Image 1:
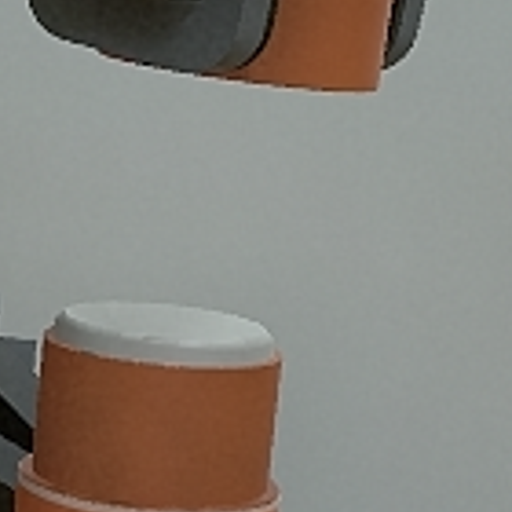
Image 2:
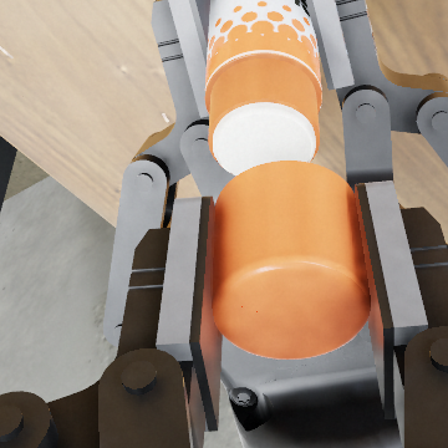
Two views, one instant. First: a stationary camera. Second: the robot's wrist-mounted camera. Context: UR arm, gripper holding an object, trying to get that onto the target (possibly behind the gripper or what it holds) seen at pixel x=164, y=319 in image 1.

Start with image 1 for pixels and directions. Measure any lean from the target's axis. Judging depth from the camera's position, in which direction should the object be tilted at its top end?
Away from the camera's position
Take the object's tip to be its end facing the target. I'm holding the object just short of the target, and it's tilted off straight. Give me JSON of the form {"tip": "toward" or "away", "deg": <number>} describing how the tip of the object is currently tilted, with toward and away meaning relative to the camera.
{"tip": "away", "deg": 2}
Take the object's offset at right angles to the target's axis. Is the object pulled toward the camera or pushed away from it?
pulled
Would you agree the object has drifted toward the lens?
Yes
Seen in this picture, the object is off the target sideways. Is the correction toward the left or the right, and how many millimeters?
Toward the left, 5 mm
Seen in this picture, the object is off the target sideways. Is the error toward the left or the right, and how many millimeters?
Toward the right, 5 mm
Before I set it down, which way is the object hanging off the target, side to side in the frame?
Right
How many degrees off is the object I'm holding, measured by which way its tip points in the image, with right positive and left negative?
-2°
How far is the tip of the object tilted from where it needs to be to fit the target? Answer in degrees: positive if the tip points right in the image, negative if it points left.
-2°
